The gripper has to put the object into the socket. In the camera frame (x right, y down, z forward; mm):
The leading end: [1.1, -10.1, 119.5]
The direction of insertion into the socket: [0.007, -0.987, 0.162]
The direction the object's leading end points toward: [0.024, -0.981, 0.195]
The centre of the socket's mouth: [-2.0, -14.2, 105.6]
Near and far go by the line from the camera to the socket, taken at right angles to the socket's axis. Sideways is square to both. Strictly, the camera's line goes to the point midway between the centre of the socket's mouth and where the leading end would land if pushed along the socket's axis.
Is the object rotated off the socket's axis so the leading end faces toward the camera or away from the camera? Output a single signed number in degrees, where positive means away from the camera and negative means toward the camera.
2
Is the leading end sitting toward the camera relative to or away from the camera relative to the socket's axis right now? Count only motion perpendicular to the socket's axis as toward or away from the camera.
Away
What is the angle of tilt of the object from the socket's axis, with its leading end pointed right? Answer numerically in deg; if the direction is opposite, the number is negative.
1
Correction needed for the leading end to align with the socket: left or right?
Left
